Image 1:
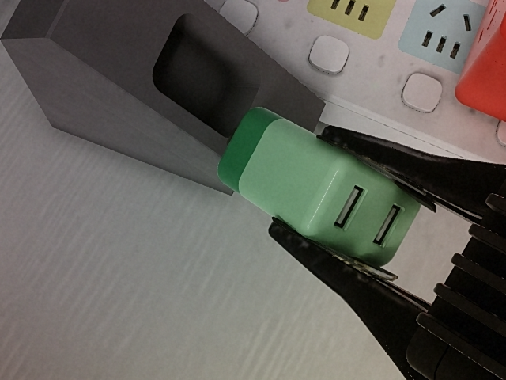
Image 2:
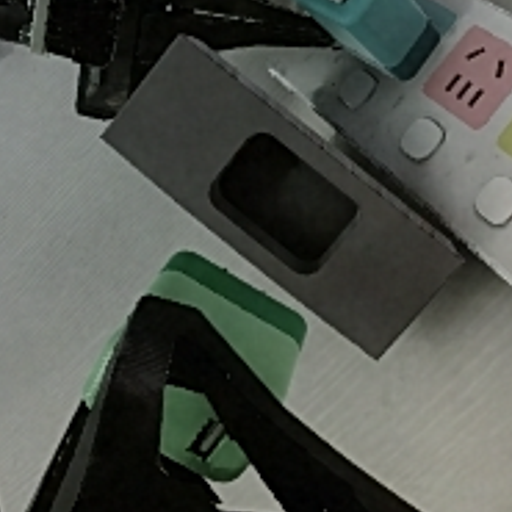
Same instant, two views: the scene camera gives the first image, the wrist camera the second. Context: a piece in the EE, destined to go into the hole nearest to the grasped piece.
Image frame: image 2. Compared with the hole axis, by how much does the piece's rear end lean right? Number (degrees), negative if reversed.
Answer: -6
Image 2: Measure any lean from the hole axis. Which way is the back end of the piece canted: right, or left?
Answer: It's canted left.
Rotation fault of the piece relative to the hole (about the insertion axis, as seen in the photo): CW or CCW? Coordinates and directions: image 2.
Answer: CCW
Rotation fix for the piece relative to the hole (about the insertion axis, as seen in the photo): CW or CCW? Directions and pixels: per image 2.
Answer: CW
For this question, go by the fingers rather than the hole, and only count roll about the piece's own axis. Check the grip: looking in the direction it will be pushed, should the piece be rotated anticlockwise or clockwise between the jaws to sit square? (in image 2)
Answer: It should be rotated clockwise between the jaws.
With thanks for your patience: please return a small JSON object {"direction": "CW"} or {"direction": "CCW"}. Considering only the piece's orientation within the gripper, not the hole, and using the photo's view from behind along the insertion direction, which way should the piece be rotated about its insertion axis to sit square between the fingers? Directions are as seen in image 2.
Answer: {"direction": "CW"}
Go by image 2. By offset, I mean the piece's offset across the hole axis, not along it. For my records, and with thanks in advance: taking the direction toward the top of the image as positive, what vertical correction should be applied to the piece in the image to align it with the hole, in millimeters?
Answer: +19.6 mm
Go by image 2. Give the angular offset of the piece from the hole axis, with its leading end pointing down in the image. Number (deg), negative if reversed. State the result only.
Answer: -14
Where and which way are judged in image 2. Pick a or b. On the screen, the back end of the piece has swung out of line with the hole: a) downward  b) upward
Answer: a
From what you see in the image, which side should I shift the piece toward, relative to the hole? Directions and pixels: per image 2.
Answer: The right
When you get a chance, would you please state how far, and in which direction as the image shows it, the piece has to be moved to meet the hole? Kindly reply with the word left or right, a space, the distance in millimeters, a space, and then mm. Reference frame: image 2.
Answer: right 9.8 mm
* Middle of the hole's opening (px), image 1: [209, 77]
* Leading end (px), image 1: [244, 142]
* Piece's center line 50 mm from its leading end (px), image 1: [342, 201]
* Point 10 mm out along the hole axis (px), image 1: [227, 78]
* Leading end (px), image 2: [241, 285]
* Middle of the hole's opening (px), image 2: [283, 204]
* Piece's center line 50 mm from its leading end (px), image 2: [187, 388]
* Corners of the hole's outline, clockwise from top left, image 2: [258, 124], [368, 212], [308, 283], [200, 196]
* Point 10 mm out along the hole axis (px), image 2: [281, 209]
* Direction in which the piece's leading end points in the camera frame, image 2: [0.22, -0.21, 0.95]
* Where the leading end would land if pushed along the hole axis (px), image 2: [253, 263]
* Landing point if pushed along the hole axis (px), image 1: [193, 136]
